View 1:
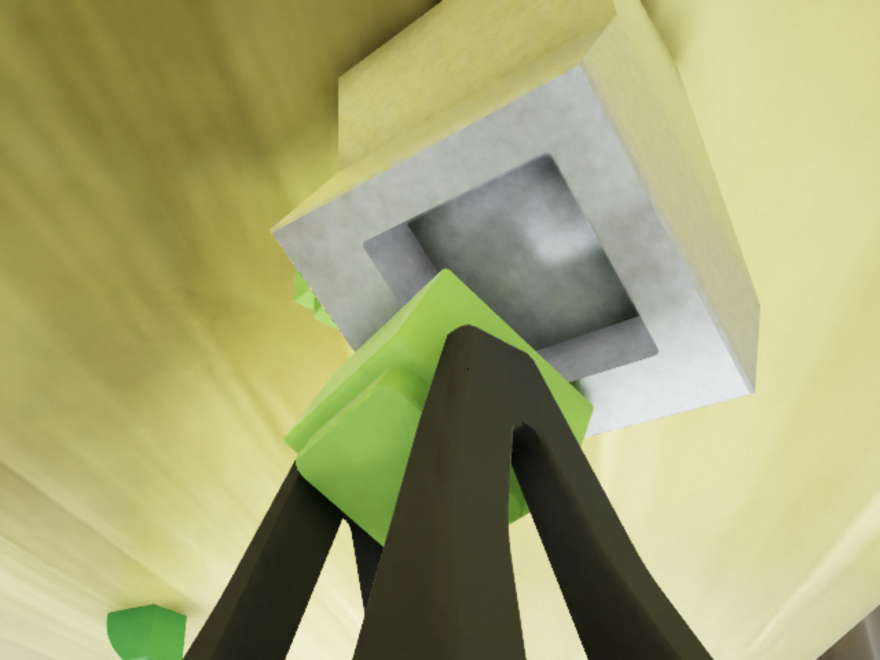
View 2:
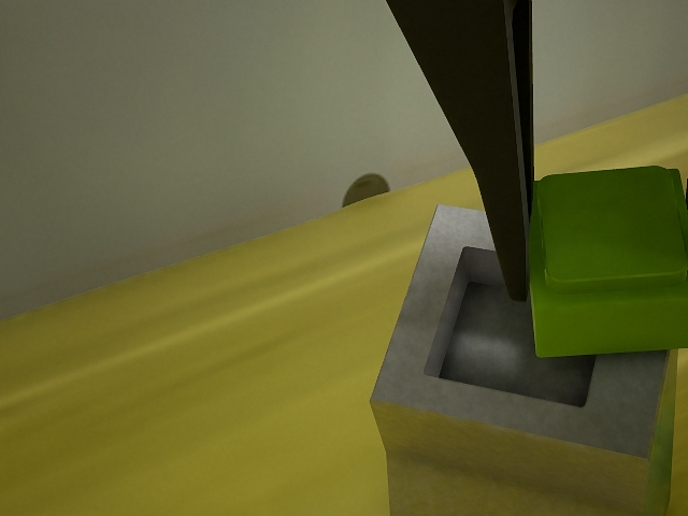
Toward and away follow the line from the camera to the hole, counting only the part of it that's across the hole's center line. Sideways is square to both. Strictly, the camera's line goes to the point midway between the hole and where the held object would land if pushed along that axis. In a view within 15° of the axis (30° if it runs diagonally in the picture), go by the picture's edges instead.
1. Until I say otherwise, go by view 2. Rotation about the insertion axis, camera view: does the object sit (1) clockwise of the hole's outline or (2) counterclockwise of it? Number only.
2
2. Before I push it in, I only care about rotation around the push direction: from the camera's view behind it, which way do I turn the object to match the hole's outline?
Clockwise
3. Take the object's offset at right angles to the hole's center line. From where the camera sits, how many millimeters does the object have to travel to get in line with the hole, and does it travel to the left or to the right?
17.9 mm, to the left
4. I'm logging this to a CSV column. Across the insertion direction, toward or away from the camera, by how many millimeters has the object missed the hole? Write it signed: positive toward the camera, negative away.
-7.9
